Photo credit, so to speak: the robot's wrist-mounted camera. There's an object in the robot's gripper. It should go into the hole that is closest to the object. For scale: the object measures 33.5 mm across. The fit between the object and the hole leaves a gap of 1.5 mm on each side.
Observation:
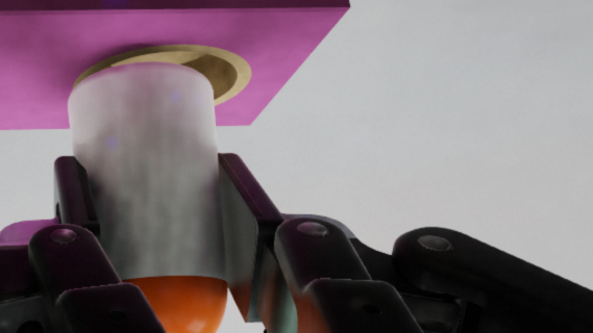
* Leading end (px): (138, 89)
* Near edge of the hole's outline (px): (158, 52)
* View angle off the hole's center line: 66 deg
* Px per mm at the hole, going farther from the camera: 1.7
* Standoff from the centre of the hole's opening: 3.8 mm
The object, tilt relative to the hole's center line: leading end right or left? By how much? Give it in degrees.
0 deg
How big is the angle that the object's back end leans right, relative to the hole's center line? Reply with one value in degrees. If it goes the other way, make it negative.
0
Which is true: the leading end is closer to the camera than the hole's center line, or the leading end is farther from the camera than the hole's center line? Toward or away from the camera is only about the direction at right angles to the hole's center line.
Closer
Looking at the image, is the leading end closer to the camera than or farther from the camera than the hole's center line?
Closer
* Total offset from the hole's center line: 9.5 mm
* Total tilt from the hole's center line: 1 deg
